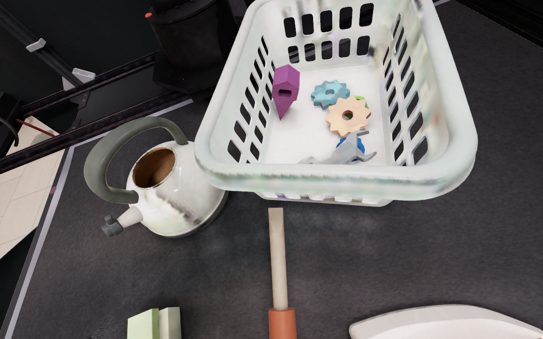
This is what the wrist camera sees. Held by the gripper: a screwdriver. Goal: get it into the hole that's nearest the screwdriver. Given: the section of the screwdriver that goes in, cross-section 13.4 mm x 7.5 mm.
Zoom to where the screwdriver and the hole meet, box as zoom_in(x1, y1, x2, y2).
zoom_in(160, 20, 430, 290)
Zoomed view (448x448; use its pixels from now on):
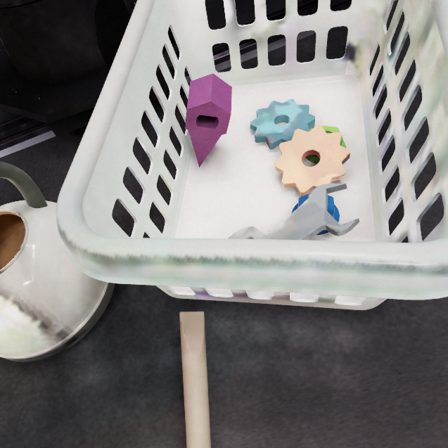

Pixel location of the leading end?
x=191, y=311

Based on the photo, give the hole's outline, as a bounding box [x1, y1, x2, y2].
[196, 115, 218, 128]

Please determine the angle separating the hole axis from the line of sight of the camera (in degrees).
41.4 degrees

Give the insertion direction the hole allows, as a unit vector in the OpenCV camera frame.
[0.08, -0.87, 0.49]

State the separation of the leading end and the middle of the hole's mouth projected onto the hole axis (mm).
149.7 mm

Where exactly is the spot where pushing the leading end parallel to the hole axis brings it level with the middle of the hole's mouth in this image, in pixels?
x=206, y=119

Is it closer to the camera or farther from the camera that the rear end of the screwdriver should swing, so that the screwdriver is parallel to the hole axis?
Closer

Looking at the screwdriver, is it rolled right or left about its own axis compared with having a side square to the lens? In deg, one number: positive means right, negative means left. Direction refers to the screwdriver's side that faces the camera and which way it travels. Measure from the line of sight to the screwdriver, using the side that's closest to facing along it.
8.2

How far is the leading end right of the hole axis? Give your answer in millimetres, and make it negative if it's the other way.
-0.4

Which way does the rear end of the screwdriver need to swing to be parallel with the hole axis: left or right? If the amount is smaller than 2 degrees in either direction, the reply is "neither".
Left

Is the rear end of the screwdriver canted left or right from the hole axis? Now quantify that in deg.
Right, 7.5 degrees

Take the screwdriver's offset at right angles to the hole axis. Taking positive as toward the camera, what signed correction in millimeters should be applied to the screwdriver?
-2.0 mm
